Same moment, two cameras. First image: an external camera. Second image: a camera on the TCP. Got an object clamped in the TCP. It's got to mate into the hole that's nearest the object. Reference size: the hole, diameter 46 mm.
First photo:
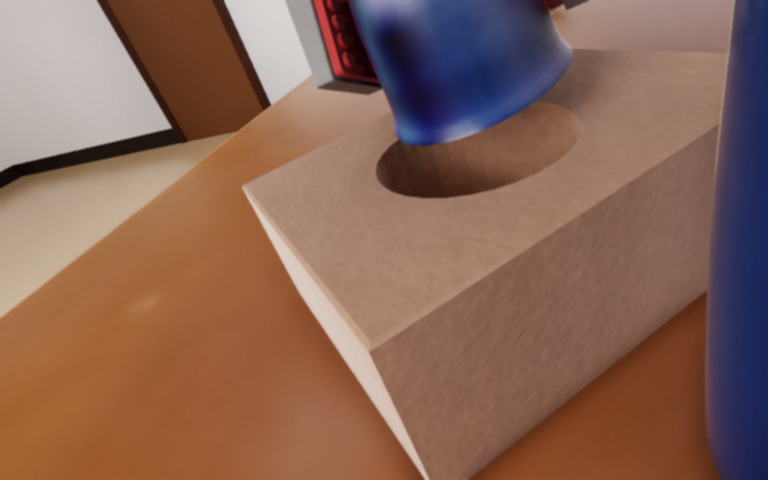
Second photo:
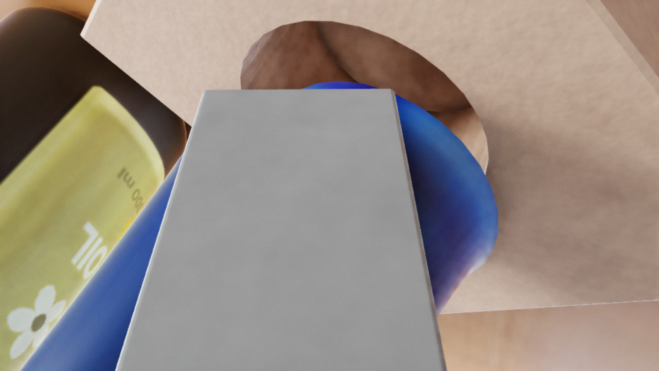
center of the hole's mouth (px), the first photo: [471, 143]
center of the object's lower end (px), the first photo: [476, 89]
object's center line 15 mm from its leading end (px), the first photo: [450, 26]
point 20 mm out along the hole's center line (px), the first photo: [452, 55]
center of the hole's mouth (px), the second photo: [356, 132]
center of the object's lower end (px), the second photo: [373, 193]
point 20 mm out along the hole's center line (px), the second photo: [307, 222]
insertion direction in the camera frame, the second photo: [0.41, -0.75, 0.51]
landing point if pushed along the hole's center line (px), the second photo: [394, 150]
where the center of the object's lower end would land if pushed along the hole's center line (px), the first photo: [483, 129]
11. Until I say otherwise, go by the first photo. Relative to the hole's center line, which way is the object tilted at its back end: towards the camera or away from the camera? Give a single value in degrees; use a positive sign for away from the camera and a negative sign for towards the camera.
-4
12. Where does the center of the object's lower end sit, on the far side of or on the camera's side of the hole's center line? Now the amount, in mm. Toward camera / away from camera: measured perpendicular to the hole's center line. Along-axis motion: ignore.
far side, 6.5 mm
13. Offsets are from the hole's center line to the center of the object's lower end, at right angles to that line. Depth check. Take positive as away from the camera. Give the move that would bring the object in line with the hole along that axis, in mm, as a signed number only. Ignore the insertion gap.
-6.5
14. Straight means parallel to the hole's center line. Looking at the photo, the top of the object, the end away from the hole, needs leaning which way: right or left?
right
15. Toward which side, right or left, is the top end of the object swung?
left
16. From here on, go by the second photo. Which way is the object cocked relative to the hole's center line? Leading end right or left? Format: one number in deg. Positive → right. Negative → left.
9
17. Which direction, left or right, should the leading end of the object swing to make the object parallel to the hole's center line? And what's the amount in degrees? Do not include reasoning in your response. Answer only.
left, 9 deg
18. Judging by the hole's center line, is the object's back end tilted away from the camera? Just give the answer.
no
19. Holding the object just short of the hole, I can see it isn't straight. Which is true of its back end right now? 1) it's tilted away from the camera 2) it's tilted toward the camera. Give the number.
2
